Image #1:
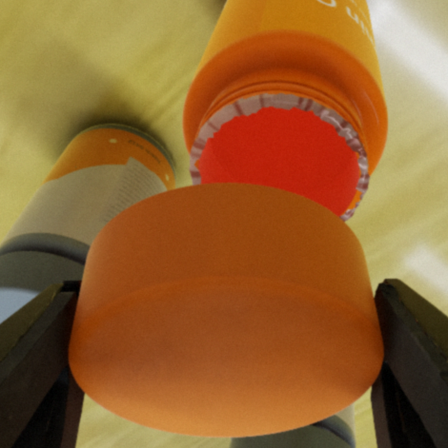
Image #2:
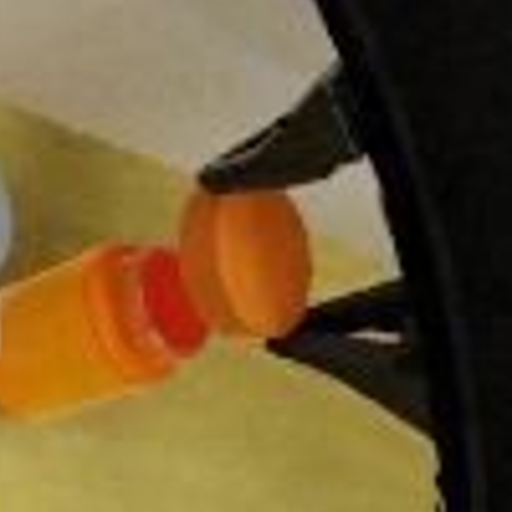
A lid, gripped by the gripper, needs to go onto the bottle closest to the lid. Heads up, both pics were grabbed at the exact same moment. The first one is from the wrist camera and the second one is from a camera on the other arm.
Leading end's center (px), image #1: [226, 281]
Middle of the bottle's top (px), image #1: [277, 177]
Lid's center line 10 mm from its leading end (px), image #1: [226, 329]
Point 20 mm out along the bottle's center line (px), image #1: [270, 234]
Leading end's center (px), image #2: [228, 259]
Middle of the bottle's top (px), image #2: [175, 299]
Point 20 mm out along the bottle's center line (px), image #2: [215, 285]
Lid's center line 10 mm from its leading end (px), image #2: [249, 256]
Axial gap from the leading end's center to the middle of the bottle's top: 32.0 mm
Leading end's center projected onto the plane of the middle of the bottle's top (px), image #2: [163, 283]
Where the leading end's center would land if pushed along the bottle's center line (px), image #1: [246, 180]

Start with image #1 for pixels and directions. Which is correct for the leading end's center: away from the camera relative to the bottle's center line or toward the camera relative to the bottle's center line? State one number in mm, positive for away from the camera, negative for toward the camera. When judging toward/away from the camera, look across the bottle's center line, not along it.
2.3

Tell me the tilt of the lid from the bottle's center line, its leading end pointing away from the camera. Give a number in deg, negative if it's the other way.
-7

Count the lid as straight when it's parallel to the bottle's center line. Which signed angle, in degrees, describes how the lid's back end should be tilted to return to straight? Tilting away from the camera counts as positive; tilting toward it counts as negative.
-7°

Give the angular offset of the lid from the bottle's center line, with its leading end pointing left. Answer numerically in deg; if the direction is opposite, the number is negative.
9
